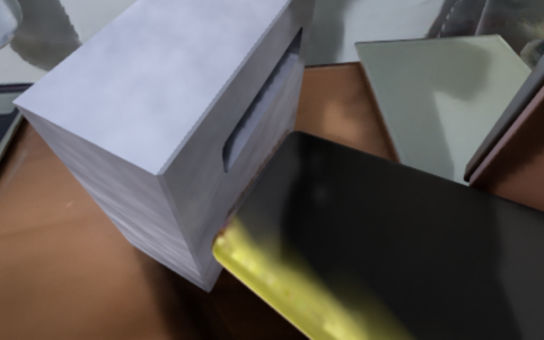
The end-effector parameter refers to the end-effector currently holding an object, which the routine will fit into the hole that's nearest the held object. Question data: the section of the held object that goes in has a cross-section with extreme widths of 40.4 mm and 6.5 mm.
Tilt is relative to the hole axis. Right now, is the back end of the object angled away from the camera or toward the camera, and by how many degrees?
Toward the camera, 8.5 degrees
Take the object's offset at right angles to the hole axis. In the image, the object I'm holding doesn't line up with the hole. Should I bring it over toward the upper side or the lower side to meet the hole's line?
upper
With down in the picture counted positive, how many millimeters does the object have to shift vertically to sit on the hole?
-22.4 mm
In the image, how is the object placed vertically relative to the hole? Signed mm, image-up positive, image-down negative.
-22.4 mm
